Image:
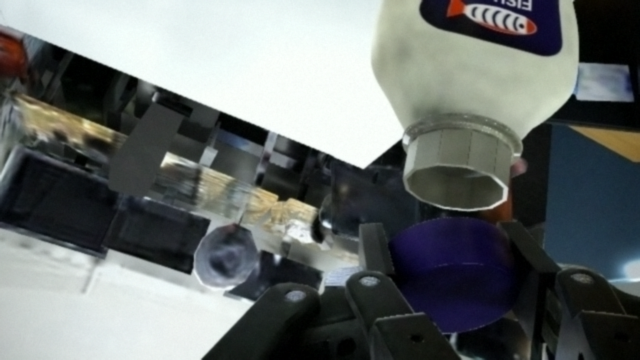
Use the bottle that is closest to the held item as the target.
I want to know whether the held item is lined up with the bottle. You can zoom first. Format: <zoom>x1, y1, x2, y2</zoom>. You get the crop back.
<zoom>310, 90, 540, 320</zoom>
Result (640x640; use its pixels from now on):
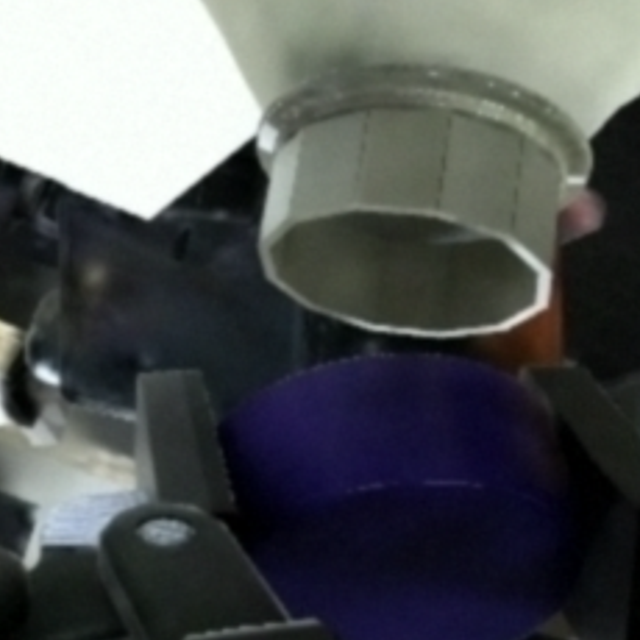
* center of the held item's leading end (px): x=369, y=463
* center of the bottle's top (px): x=401, y=276
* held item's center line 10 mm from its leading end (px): x=384, y=538
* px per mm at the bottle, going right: 8.5
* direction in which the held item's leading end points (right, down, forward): [0.01, -0.71, 0.70]
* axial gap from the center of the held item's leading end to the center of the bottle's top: 24.4 mm
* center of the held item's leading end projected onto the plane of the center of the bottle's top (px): x=397, y=275
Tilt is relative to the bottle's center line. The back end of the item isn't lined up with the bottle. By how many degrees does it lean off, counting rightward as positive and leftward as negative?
+16°
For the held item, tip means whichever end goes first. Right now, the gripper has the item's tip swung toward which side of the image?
Left
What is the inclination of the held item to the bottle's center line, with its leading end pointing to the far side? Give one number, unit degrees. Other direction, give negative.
18
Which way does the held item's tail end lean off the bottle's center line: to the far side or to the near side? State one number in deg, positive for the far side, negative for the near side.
-18
